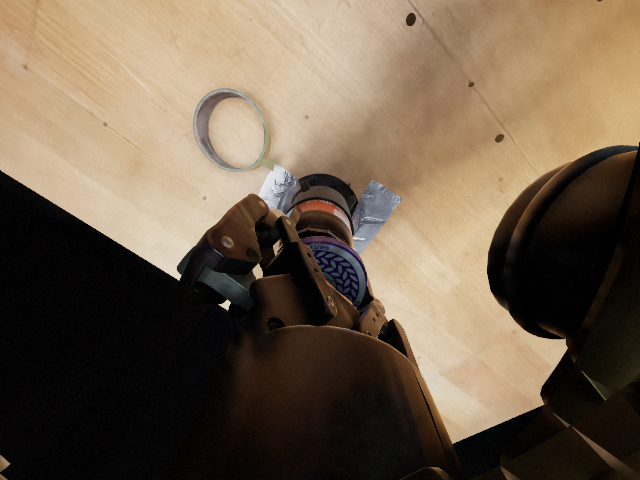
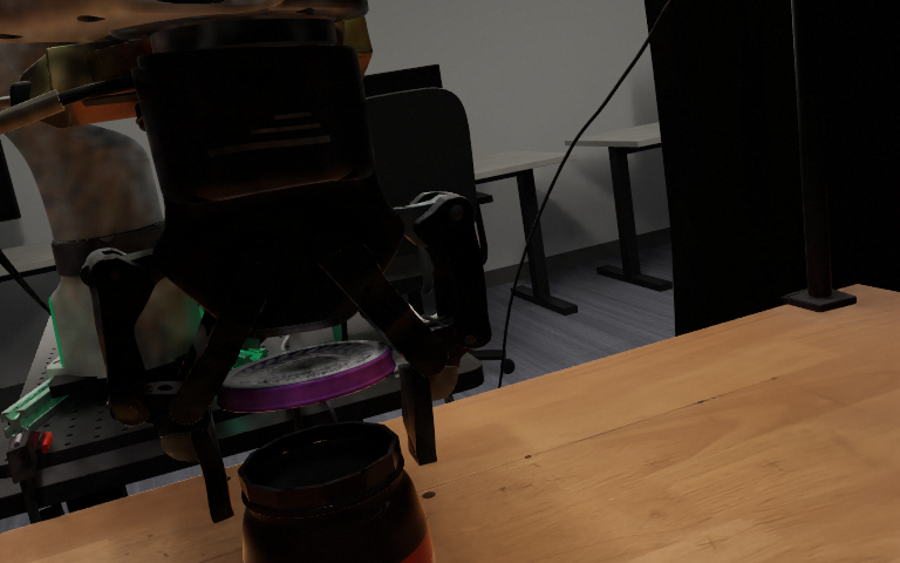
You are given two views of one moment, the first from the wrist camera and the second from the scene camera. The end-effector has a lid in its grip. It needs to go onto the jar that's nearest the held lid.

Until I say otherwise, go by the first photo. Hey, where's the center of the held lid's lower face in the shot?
[317, 281]
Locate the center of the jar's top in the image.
[313, 265]
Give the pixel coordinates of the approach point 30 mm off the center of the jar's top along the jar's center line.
[310, 288]
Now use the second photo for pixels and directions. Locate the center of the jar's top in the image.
[318, 452]
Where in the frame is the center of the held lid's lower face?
[307, 383]
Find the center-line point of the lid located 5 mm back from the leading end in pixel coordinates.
[305, 370]
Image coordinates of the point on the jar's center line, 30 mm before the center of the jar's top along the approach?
[303, 377]
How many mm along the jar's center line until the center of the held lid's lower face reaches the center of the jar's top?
26 mm
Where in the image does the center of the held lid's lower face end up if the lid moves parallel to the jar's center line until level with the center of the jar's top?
[321, 447]
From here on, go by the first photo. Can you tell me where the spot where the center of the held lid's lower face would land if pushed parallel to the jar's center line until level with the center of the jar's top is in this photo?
[319, 262]
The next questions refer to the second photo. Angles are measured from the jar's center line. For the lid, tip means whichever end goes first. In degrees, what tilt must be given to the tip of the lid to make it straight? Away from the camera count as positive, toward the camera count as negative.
+5°
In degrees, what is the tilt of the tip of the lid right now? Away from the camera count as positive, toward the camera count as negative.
-5°
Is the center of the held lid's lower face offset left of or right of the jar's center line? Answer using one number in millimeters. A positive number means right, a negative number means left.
1
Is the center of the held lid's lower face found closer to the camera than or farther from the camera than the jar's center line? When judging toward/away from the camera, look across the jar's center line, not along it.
farther
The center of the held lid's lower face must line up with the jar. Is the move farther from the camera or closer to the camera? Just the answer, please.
closer
